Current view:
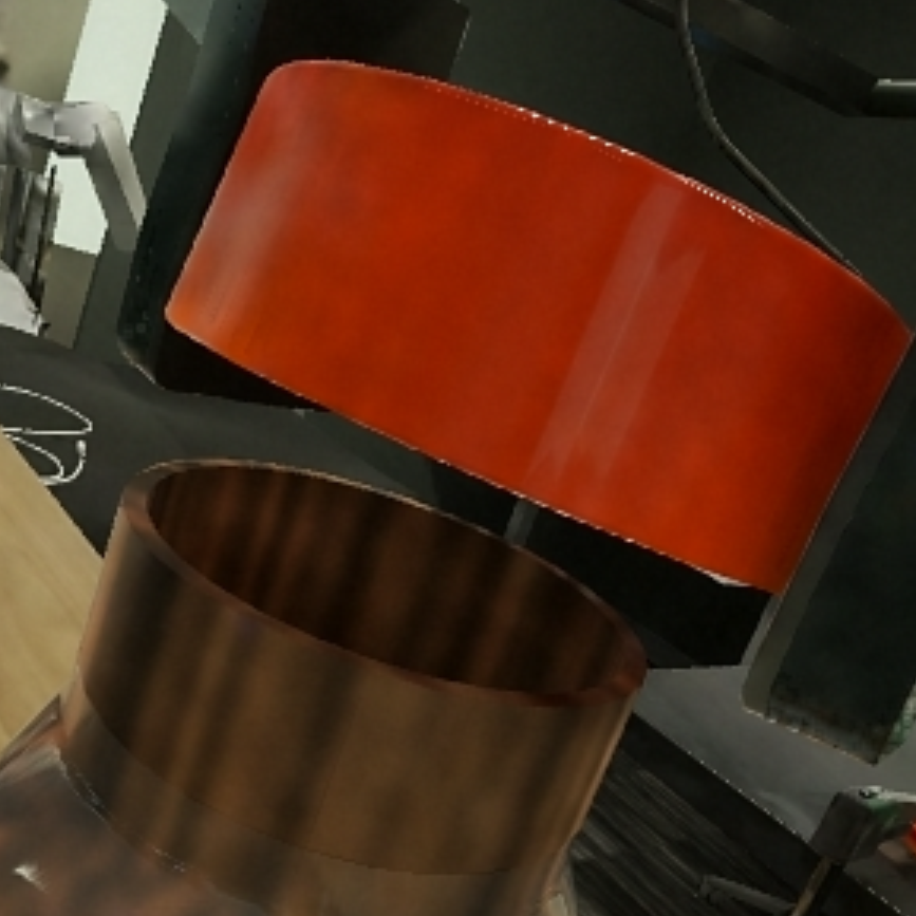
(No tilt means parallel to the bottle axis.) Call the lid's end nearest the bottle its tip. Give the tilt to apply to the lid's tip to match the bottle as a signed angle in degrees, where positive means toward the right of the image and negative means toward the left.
+3°
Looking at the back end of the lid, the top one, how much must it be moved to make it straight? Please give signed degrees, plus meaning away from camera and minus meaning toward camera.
-7°
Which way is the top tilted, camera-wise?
Away from the camera.
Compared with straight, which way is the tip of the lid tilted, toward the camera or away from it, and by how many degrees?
Toward the camera, 7°
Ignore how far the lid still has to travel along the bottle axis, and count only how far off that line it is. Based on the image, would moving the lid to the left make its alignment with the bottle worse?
No
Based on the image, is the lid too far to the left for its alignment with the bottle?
No
